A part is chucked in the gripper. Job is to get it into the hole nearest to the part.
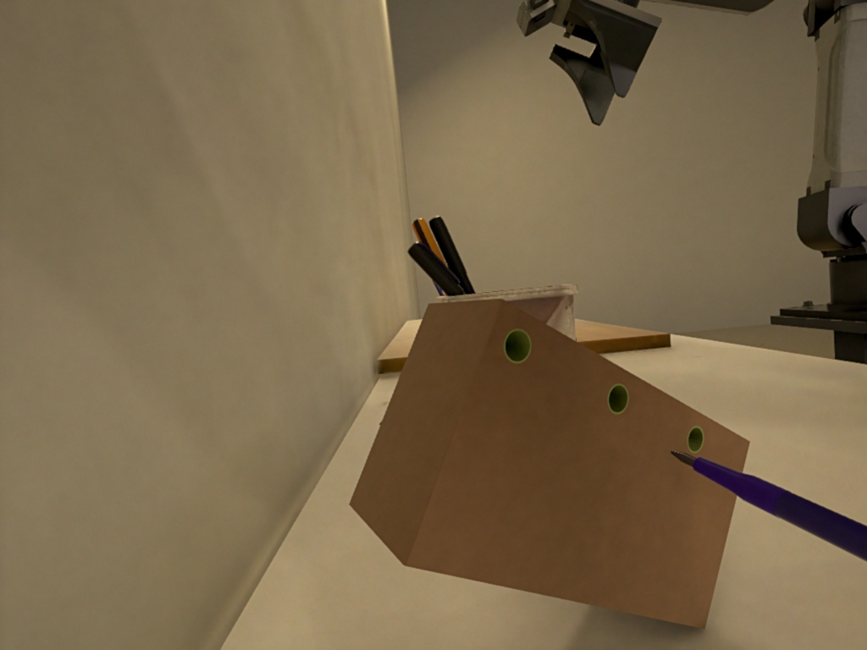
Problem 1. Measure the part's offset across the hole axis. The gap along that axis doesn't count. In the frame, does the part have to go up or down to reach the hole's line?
It has to go up in the frame.
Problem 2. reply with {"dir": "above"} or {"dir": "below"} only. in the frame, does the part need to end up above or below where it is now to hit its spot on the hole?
{"dir": "above"}
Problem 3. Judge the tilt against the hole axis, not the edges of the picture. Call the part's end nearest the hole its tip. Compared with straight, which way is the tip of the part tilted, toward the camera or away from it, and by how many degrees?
Away from the camera, 6°
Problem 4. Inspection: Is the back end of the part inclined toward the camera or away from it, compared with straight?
The back end is inclined 6° toward the camera.
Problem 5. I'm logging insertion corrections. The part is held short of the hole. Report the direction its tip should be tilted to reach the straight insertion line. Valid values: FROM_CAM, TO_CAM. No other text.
TO_CAM
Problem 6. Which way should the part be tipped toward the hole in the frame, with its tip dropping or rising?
dropping
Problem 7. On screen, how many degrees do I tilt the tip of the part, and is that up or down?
9°, down
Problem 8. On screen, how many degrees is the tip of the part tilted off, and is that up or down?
9°, up
